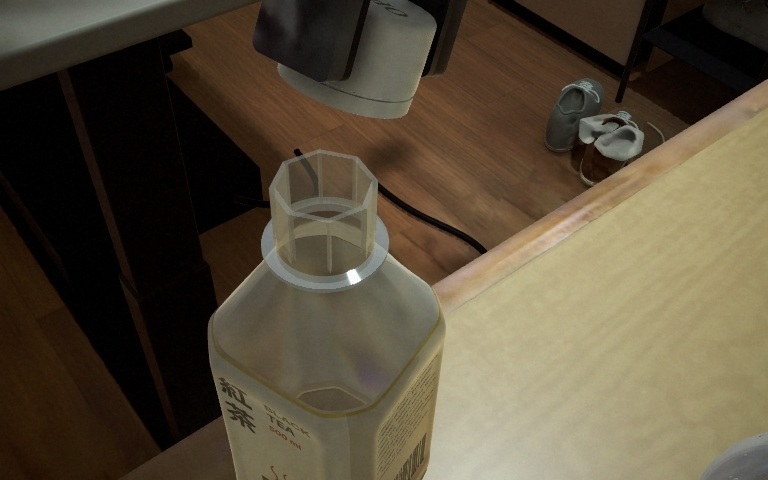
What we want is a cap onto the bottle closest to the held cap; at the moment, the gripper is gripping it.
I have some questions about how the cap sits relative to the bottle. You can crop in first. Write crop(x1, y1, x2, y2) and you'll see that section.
crop(140, 0, 540, 400)
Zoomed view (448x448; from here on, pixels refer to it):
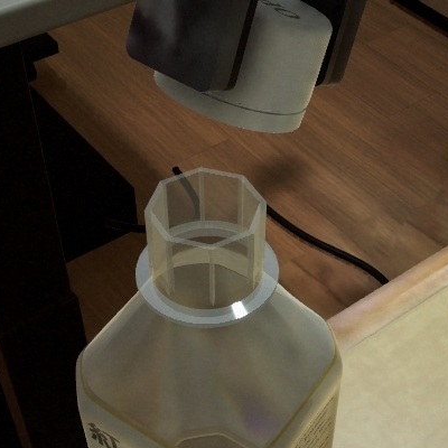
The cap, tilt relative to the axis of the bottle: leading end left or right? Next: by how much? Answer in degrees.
Left, 18°
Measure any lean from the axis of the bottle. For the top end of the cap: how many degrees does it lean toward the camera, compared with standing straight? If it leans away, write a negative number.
-16°
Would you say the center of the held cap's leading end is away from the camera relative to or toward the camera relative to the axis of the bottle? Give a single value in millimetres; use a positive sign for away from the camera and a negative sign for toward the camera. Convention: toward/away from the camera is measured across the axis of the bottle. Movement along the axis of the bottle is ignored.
+9.0
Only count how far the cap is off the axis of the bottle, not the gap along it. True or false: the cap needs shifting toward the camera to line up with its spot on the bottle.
True
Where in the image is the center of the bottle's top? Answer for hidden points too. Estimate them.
(206, 206)
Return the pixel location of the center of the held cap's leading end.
(228, 99)
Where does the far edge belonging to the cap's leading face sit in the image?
(220, 73)
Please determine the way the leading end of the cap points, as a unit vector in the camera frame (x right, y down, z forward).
[-0.33, 0.83, 0.46]
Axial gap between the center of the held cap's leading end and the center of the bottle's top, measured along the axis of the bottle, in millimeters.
21.0 mm
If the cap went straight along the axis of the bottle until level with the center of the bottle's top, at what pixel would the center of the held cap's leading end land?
(228, 178)
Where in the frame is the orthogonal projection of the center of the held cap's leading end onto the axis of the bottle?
(204, 126)
